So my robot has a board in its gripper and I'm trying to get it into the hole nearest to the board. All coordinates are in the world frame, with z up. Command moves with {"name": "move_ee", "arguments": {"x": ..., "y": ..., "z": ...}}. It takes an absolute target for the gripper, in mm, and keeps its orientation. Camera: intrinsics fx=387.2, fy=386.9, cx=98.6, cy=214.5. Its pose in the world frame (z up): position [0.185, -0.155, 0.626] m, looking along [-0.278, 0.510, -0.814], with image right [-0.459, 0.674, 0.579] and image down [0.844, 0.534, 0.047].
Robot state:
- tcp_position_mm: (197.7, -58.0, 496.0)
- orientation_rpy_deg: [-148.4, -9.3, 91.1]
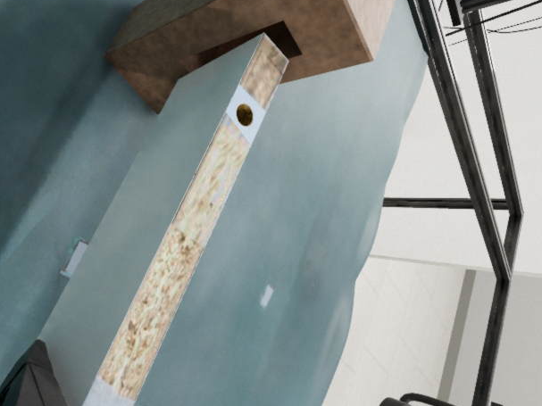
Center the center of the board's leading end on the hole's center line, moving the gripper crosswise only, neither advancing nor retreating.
{"name": "move_ee", "arguments": {"x": 197.7, "y": -58.9, "z": 497.7}}
